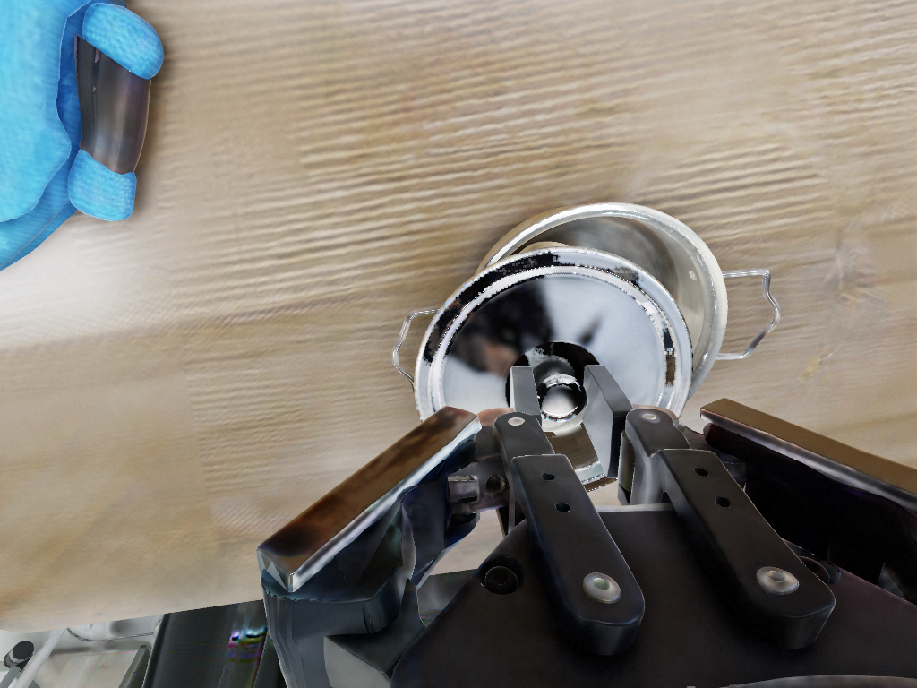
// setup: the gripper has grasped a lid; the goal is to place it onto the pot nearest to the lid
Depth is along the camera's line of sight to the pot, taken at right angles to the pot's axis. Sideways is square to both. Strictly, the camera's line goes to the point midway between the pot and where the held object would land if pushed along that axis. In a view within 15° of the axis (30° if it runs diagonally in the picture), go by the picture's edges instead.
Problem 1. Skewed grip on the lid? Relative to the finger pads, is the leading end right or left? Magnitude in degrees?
2° left
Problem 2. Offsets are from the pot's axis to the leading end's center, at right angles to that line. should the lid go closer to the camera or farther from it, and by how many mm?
closer to the camera, 2.9 mm
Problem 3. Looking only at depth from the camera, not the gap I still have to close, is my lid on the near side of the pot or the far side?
It's on the far side.
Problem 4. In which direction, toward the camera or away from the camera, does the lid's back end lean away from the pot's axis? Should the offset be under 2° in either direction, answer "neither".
toward
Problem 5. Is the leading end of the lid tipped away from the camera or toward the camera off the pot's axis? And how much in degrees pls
5° away
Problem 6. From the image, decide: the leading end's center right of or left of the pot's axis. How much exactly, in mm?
19.0 mm left
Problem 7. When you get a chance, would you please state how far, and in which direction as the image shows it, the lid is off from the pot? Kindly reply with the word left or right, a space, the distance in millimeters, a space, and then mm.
left 19.0 mm
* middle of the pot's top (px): (591, 343)
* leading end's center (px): (552, 382)
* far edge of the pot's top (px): (641, 435)
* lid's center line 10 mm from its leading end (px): (558, 396)
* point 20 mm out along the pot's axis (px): (610, 370)
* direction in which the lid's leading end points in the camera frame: [-0.03, -0.37, 0.93]
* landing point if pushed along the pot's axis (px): (548, 374)
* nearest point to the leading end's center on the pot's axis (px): (596, 350)
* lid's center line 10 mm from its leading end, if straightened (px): (559, 398)
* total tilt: 5°
